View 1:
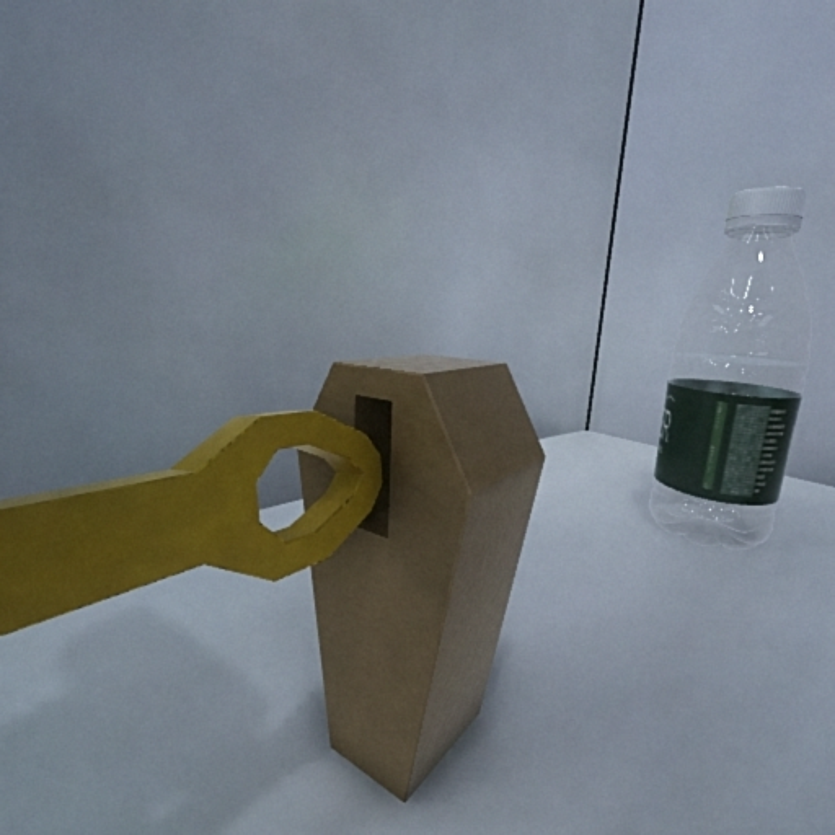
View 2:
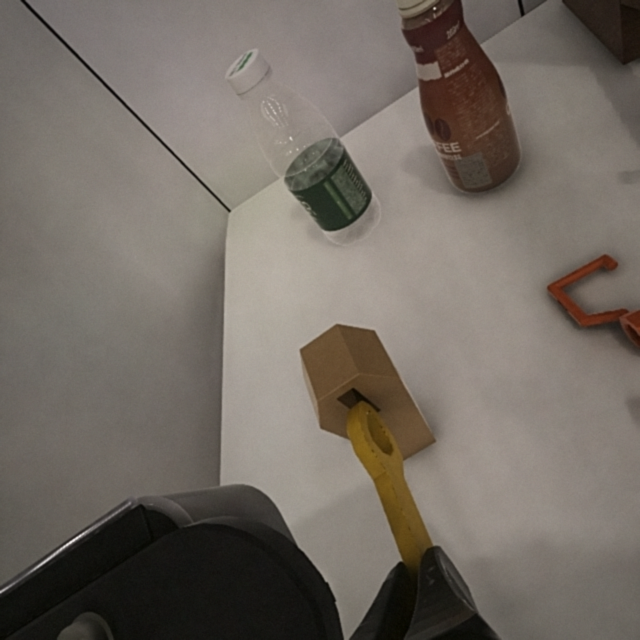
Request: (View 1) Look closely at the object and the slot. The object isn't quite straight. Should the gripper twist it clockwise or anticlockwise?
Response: clockwise

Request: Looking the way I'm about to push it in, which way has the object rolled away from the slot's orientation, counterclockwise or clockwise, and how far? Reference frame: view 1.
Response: Counterclockwise, 10°.

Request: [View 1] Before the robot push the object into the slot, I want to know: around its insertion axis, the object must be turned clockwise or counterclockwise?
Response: Clockwise

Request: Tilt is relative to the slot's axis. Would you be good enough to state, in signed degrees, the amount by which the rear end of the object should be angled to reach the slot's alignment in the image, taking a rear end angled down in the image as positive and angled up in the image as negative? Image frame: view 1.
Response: +3°

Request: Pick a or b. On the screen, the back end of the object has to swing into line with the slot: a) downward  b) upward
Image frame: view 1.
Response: a
